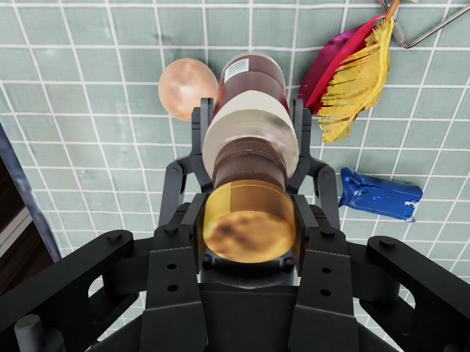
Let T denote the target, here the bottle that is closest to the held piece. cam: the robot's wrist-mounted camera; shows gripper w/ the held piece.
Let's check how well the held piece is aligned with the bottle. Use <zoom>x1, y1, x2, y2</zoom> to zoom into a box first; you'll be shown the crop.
<zoom>200, 130, 330, 260</zoom>
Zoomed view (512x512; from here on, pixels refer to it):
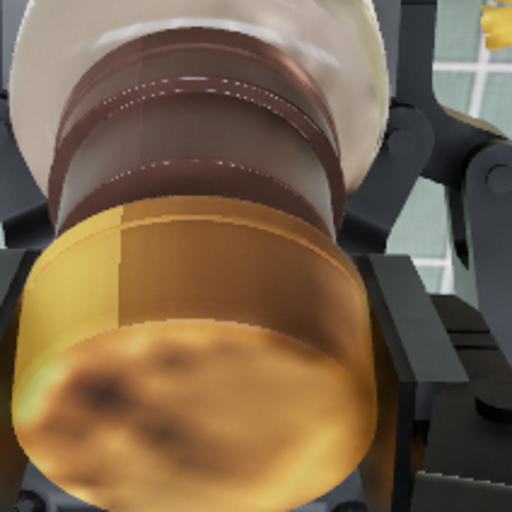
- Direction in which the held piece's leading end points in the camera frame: [0.04, -0.70, 0.71]
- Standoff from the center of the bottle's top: 6 mm
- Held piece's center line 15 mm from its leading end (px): [193, 424]
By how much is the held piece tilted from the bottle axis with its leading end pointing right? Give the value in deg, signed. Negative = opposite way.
+0.1
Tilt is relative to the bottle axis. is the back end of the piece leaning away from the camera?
yes
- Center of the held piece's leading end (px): [194, 315]
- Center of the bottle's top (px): [193, 279]
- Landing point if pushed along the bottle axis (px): [194, 281]
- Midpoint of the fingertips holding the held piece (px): [193, 341]
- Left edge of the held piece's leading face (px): [23, 313]
